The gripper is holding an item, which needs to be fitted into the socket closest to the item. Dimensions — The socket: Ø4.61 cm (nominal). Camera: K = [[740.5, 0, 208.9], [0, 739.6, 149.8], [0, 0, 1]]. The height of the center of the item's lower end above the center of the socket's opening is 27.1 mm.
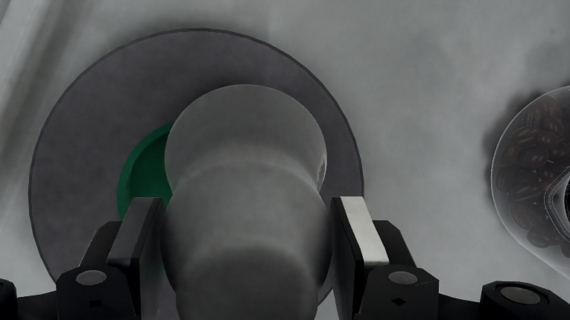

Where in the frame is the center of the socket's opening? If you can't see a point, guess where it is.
[197, 198]

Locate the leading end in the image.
[245, 159]

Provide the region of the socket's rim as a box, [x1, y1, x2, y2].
[124, 125, 270, 268]

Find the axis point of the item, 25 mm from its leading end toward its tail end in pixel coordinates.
[245, 202]

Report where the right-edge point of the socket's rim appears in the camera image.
[270, 197]

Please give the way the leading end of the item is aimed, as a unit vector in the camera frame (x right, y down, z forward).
[0.04, -0.41, 0.91]

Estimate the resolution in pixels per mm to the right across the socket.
3.2

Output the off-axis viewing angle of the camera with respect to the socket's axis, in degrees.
10

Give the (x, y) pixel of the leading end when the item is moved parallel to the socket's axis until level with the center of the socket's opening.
[237, 148]

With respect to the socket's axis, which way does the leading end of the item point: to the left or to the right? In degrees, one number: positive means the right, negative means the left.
5

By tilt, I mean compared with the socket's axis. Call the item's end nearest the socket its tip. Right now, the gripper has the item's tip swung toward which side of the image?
Right

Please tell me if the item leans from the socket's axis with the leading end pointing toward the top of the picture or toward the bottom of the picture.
up

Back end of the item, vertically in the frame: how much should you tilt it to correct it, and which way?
17°, up

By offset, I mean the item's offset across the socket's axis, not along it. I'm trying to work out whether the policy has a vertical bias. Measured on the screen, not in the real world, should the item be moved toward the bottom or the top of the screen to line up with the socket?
Bottom

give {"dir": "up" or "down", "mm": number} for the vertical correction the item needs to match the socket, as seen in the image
{"dir": "down", "mm": 15.7}

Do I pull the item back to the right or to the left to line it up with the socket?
left

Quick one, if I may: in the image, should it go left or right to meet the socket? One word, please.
left

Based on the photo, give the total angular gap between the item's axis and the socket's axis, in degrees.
18
